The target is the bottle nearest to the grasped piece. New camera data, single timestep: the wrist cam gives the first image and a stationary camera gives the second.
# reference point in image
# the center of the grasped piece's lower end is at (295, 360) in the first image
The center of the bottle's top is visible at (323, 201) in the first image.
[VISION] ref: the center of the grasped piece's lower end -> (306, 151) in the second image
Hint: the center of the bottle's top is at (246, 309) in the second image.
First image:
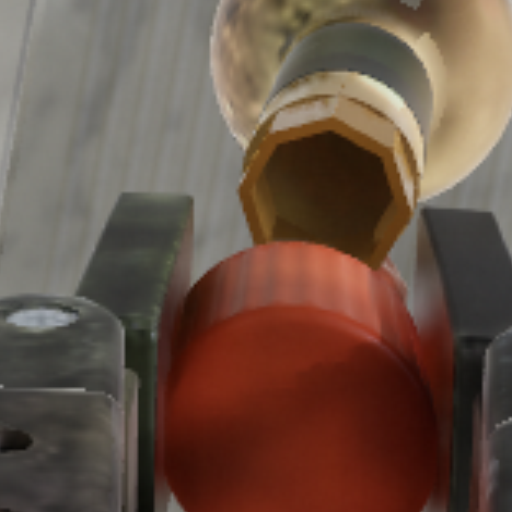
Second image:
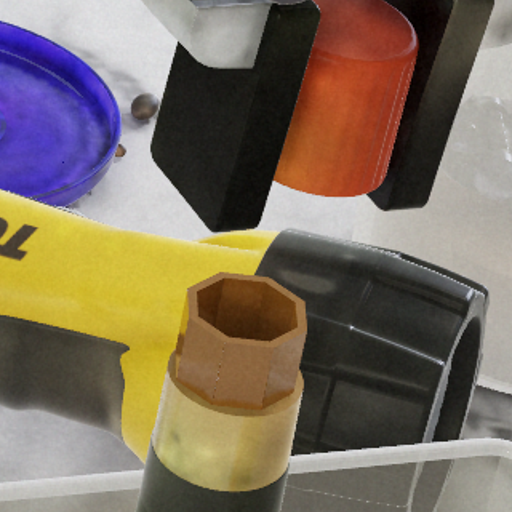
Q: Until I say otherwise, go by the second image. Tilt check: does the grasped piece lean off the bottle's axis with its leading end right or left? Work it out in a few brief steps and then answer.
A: Leading end at (306, 151)
20 mm back along its center line: (346, 33)
If it were straight, that would be at (331, 32)
The difference has a component of 14.7 px right
At about 7.22 px/mm, that's 14.7 / 7.22 = 2.0 mm
Its tail end leans asin(2.0 / 20) = 6° that way, so its leading end points left
Final answer: left
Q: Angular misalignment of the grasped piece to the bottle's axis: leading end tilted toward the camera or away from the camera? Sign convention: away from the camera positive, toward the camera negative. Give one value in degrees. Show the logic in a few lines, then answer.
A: Leading end at (306, 151)
20 mm back along its center line: (346, 33)
If it were straight, that would be at (331, 32)
The difference has a component of 2.7 px away from the camera
At about 3.67 px/mm, that's 2.7 / 3.67 = 0.7 mm
Its tail end leans asin(0.7 / 20) = 2° that way, so its leading end points toward the camera
Final answer: -2
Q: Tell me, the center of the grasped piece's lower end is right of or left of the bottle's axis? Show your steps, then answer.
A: Leading end at (306, 151), bottle at (246, 309)
Gap along the axis ≈ 32.2 mm
Pushed straight on, it lands at (267, 333)
Its miss has a component of 25.3 px right
Scale that way ≈ 6.83 px/mm
Offset = 25.3 / 6.83 = 3.7 mm
Final answer: right
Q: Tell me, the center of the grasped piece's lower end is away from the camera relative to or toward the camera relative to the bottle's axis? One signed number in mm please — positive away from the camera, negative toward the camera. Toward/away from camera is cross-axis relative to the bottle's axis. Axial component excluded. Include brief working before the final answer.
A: The second image: leading end at (306, 151), bottle at (246, 309)
The first image: leading end at (295, 360), bottle at (323, 201)
Let g be the gap along the axis, d the offset away from the second image's camera, and s the offset to the right in the second image
s ≈ 3.7 mm
In the second image it looks 23.5 mm out along the axis: 0.82 g + 0.58 d = 23.5
In the first image it looks 14.5 mm out along the axis: 0.27 g - 0.89 d + 0.37 s = 14.5
Solving: g = 32.2 mm, d = -5.0 mm
Final answer: -5.0
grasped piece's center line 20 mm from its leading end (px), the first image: (298, 458)
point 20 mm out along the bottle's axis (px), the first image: (307, 255)
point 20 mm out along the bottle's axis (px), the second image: (270, 198)
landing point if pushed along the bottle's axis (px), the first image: (322, 255)
